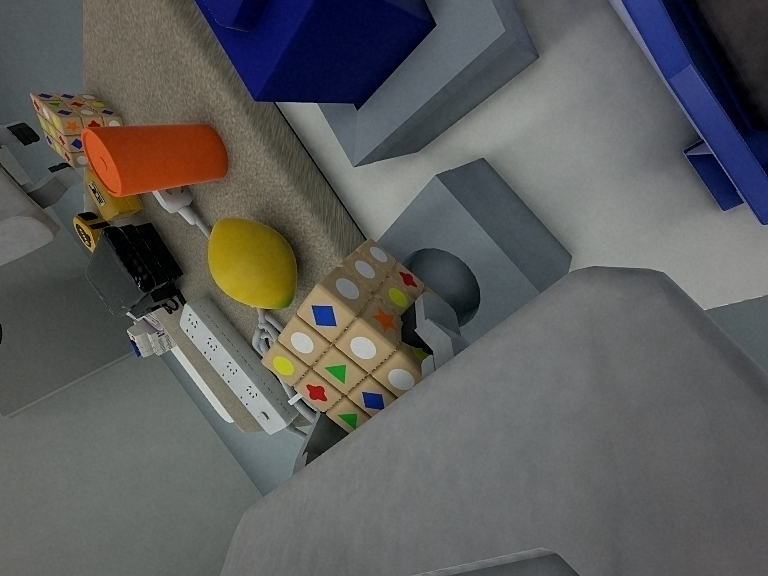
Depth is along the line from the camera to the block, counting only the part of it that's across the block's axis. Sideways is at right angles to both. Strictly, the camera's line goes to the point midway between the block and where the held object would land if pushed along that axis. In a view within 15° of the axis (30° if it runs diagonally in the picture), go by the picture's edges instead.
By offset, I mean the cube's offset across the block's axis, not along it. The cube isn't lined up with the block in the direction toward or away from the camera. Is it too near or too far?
Too far
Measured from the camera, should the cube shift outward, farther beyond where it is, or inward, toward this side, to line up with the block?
Inward
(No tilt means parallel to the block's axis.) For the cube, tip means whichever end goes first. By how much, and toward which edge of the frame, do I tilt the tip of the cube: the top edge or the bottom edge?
10° toward the bottom edge
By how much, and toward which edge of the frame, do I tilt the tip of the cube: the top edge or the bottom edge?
10° toward the bottom edge
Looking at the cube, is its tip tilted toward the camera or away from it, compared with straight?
away
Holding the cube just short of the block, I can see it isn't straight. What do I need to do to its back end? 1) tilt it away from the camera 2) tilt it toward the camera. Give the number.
1
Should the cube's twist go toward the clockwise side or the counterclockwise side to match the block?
clockwise
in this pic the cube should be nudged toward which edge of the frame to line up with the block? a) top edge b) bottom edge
b
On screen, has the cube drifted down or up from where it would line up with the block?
Up
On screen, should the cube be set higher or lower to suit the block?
lower
